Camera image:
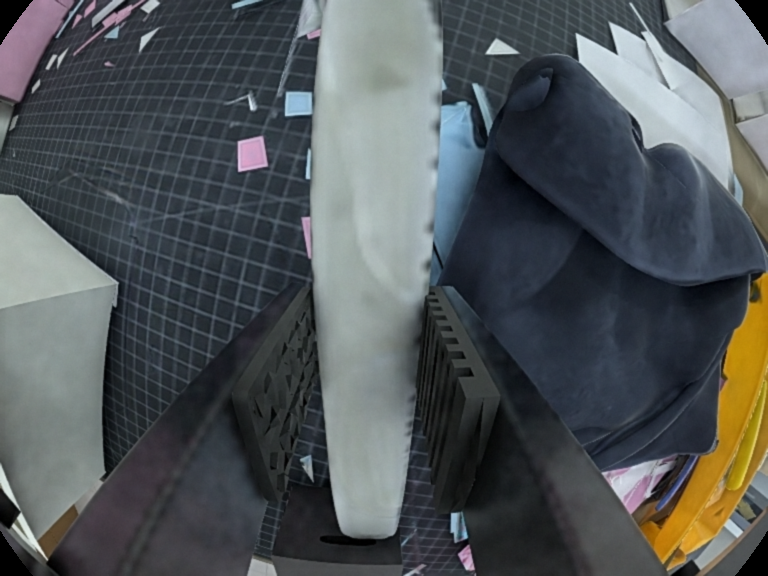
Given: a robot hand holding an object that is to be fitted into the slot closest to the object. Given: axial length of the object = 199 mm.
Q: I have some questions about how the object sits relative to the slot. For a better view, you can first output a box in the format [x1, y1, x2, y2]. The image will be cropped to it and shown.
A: [250, 340, 460, 550]
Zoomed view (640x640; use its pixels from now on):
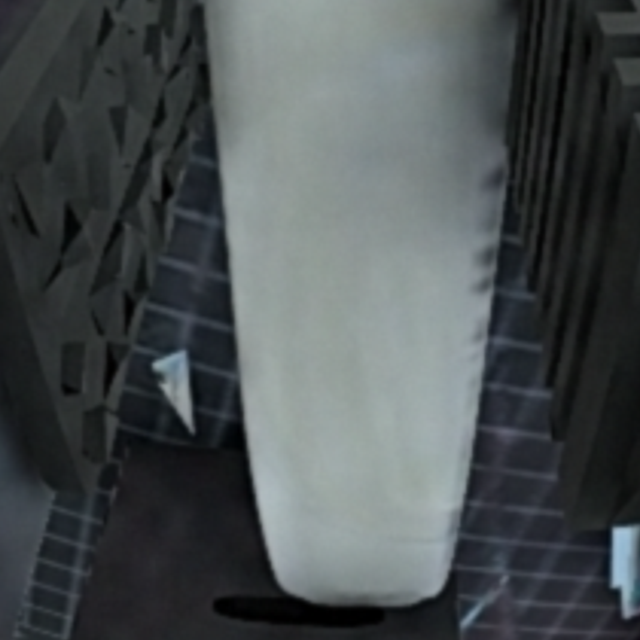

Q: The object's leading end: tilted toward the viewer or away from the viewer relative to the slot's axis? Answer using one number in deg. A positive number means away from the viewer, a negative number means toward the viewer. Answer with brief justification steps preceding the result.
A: If it were straight, the object would be seen about 37° from end-on
It's seen about 22° from end-on
Its back end leans 37 - 22 = 15° toward the viewer, so its leading end points away from the viewer
Final answer: +15

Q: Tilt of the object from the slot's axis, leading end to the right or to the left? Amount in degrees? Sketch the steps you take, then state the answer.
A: Leading end at [361, 601]
50 mm back along its center line: [362, 440]
If it were straight, that would be at [372, 360]
The difference has a component of 11.3 px to the left
At about 8.75 px/mm, that's 11.3 / 8.75 = 1.3 mm
Its back end leans asin(1.3 / 50) = 1° that way, so its leading end points to the right
Final answer: 1° right

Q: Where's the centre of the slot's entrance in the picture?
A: [298, 611]

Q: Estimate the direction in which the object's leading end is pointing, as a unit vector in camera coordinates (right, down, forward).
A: [-0.04, 0.92, 0.38]

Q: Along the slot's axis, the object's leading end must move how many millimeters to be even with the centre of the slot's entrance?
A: 3.5 mm

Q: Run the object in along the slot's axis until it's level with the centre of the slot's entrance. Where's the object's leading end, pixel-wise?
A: [360, 614]
